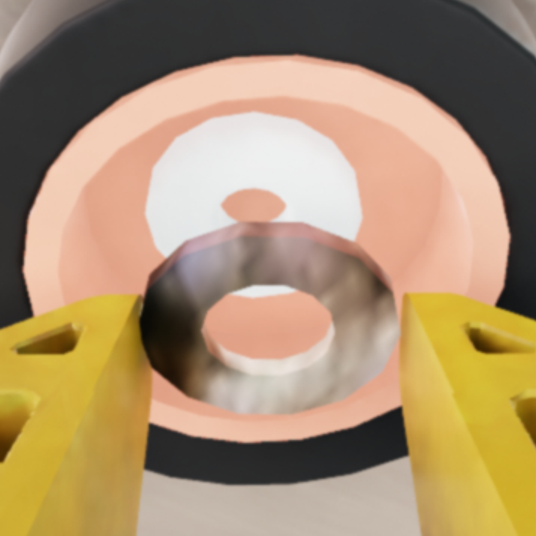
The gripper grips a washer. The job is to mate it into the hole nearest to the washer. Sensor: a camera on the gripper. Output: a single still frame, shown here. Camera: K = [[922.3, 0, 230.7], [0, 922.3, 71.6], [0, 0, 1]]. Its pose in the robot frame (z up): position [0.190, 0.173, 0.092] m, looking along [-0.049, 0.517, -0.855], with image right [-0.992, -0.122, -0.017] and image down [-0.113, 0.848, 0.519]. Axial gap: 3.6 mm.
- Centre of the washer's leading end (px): (268, 316)
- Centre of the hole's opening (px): (261, 278)
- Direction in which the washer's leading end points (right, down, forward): [0.03, -0.54, 0.84]
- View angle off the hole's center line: 44 degrees
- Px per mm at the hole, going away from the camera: 7.1
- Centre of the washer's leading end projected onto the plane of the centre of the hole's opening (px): (267, 290)
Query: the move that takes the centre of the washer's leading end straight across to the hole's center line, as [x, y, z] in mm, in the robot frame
[0.9, -1.7, 0.0]
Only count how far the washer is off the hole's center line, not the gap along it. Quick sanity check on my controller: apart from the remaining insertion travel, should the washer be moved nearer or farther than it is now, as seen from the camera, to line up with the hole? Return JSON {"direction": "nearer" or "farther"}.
{"direction": "nearer"}
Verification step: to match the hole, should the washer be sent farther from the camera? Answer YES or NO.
NO
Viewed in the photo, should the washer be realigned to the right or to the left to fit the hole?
Left
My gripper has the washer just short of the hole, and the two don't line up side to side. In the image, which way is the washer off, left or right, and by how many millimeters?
Right, 1 mm
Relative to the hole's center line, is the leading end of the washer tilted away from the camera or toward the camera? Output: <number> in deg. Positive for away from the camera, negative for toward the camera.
-1
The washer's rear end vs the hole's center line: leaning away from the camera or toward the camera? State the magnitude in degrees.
Away, 1 degree
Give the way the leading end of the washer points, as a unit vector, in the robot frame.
[-0.01, -0.02, -1.00]
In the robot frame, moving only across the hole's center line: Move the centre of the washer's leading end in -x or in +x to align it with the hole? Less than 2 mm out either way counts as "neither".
neither
